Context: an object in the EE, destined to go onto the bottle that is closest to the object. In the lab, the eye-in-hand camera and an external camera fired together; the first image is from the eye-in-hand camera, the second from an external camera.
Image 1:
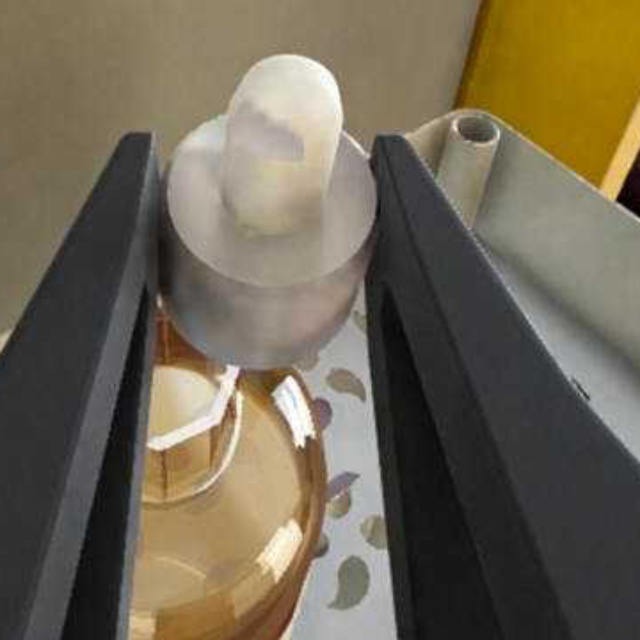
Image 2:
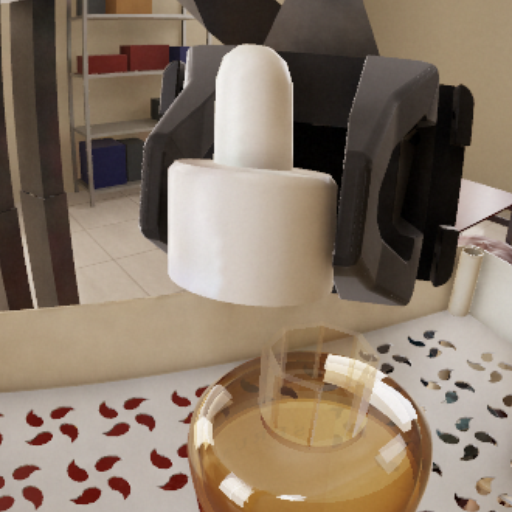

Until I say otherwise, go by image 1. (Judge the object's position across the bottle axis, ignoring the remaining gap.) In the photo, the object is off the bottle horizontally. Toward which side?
The right side
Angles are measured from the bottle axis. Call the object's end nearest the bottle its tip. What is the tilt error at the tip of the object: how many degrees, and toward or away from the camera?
12° away from the camera
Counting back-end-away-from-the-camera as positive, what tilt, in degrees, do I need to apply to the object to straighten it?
12 degrees
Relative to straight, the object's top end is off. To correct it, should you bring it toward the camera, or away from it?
away
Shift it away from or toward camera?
Toward
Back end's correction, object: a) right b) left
a
